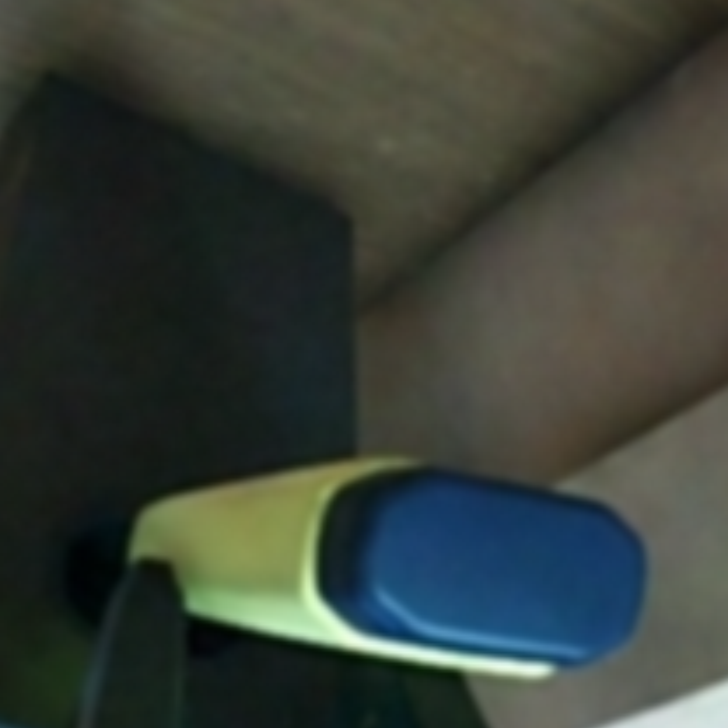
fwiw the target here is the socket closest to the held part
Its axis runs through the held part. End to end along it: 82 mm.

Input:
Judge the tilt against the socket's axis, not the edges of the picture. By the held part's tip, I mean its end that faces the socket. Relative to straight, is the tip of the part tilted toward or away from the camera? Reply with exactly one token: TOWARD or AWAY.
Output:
AWAY
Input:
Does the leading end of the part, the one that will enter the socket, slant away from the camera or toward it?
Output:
away
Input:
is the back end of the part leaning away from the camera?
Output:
no
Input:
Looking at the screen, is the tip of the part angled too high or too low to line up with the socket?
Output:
Too high
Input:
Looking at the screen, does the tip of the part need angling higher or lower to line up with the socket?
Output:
Lower
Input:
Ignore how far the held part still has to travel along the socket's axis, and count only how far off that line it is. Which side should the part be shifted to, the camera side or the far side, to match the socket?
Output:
The camera side, 3.3 mm.
